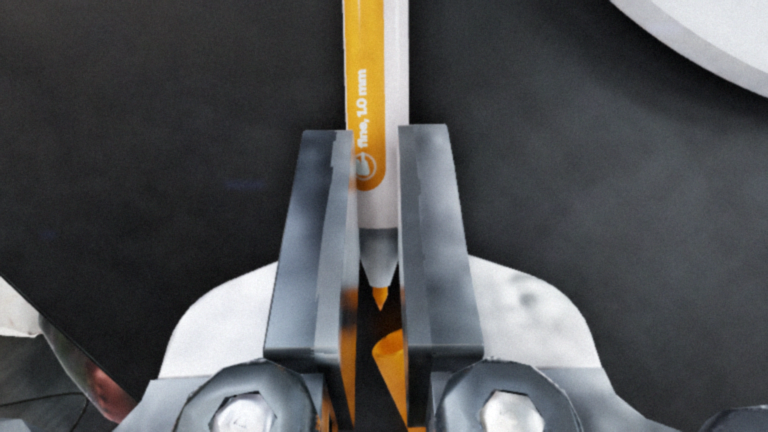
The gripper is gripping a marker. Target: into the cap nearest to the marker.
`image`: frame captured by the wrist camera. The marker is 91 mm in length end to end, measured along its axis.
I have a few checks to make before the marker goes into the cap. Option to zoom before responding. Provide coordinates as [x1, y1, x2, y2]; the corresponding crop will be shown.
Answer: [260, 150, 530, 420]
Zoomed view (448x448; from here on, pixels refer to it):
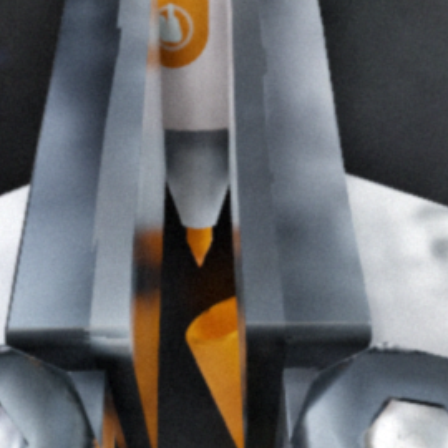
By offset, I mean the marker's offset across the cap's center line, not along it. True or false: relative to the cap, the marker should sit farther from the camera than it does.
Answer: True
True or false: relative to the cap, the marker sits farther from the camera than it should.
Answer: False
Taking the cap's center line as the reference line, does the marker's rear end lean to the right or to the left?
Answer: Right
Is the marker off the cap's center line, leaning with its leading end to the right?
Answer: No
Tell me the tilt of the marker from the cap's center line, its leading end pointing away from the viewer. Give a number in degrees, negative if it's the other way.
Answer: 4
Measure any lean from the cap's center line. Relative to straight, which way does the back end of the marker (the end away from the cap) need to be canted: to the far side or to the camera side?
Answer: Far side
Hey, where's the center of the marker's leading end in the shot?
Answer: (199, 267)
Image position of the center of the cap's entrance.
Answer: (226, 318)
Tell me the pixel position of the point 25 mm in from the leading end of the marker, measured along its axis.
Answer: (195, 34)
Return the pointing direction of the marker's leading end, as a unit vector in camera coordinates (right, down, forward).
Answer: [0.02, 0.99, 0.17]
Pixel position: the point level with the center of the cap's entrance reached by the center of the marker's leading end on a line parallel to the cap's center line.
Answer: (229, 330)
